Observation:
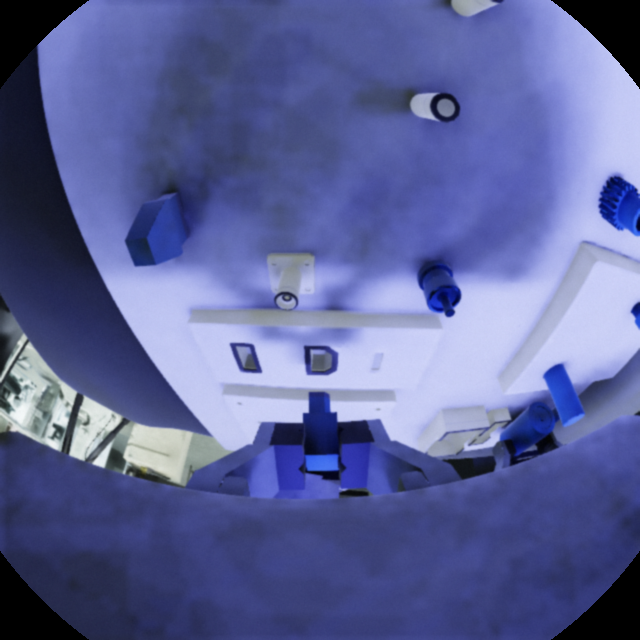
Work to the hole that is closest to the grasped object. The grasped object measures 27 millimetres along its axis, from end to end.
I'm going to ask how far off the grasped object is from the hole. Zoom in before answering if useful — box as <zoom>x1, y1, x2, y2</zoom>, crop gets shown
<zoom>230, 270, 450, 490</zoom>
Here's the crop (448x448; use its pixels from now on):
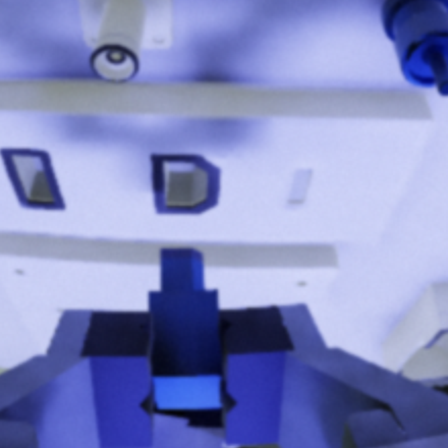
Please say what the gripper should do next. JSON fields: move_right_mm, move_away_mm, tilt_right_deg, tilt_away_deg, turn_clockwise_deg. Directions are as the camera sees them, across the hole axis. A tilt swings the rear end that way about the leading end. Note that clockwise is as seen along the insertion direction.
{"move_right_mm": -0.2, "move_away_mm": 4.6, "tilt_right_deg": -4, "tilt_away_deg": 2, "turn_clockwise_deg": 0}
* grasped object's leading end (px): [182, 268]
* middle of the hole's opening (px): [185, 187]
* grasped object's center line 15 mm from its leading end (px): [185, 336]
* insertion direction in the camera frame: [0.04, -0.71, 0.71]
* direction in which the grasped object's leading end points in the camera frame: [-0.03, -0.68, 0.73]
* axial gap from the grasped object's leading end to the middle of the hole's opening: 24.2 mm
